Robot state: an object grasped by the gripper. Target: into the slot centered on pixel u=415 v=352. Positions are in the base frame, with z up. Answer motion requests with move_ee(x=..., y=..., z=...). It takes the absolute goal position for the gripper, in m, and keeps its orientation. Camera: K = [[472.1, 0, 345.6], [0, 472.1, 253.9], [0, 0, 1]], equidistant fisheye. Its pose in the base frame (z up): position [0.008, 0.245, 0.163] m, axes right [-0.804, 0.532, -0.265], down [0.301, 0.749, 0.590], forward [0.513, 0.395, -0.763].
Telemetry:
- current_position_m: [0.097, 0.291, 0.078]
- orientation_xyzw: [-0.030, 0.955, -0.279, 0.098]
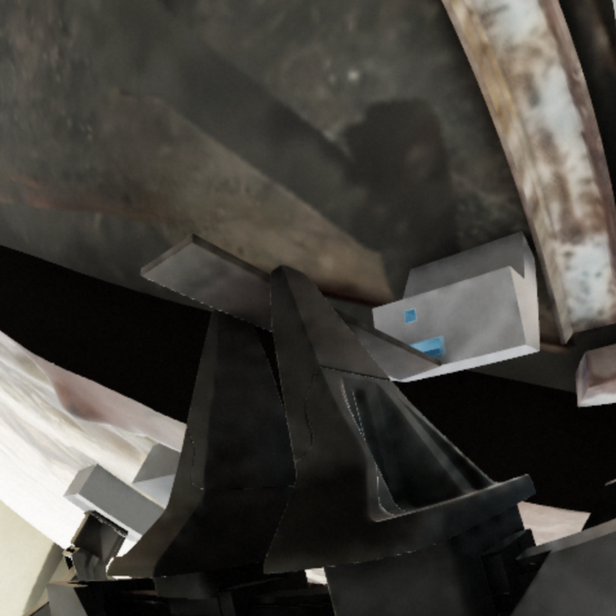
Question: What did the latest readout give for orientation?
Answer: [-0.030, 0.955, -0.279, 0.098]

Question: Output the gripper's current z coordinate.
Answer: 0.078
